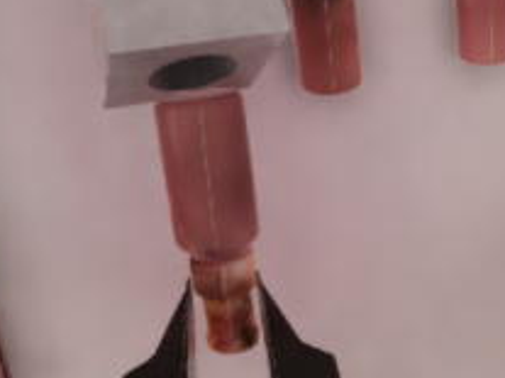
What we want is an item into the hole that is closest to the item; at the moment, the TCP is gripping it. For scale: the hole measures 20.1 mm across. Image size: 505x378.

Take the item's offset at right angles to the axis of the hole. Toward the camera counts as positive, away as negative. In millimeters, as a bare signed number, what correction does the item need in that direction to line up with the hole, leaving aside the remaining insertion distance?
-4
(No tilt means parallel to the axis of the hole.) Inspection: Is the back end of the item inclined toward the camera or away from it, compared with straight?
The back end is inclined 25° away from the camera.
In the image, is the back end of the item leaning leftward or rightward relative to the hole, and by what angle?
Leftward, 4°
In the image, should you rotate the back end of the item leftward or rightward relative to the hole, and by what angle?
Rightward, 4°
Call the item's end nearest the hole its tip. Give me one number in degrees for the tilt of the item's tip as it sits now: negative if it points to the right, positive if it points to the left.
-4°
